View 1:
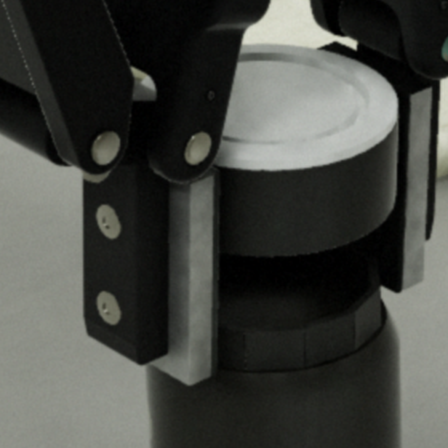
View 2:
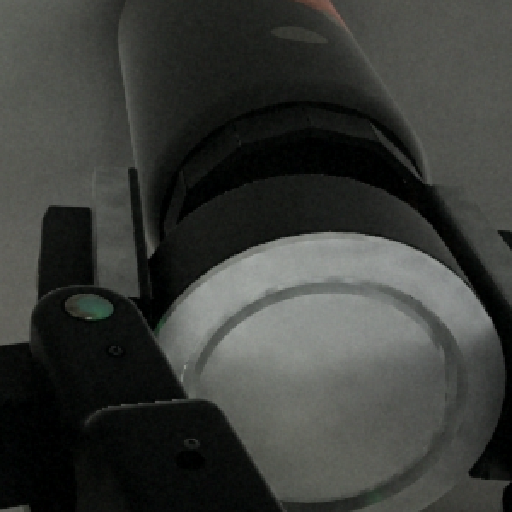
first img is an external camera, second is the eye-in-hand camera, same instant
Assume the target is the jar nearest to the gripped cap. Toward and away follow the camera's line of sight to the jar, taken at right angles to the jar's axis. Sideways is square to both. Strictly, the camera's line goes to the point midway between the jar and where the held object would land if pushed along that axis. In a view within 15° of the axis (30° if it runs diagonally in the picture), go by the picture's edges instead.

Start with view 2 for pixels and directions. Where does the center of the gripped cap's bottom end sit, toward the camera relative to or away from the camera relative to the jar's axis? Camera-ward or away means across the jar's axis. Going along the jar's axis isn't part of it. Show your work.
View 2: leading end at (293, 322), jar at (301, 247)
View 1: leading end at (264, 194), jar at (268, 279)
Let g be the gap along the axis, d the offset away from view 2's camera, and s the offset to the right in view 2
s ≈ -4.0 mm
In view 2 it looks 8.6 mm out along the axis: 0.55 g + 0.83 d + 0.02 s = 8.6
In view 1 it looks 13.4 mm out along the axis: 0.89 g + 0.19 d - 0.42 s = 13.4
Solving: g = 12.7 mm, d = 2.0 mm
Answer: Away
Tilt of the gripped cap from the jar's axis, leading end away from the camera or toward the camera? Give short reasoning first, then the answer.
Leading end at (293, 322)
10 mm back along its center line: (309, 367)
If it were straight, that would be at (309, 371)
The difference has a component of 4.0 px toward the camera
At about 6.75 px/mm, that's 4.0 / 6.75 = 0.6 mm
Its rear end leans asin(0.6 / 10) = 3° that way, so its leading end points away from the camera
Answer: Away
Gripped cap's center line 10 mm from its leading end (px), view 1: (265, 137)
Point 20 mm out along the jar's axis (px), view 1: (264, 165)
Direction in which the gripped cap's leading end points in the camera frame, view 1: [0.01, 0.87, 0.49]
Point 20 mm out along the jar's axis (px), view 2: (333, 334)
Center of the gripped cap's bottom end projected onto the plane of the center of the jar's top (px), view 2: (276, 267)
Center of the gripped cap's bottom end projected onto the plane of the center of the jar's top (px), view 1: (267, 266)
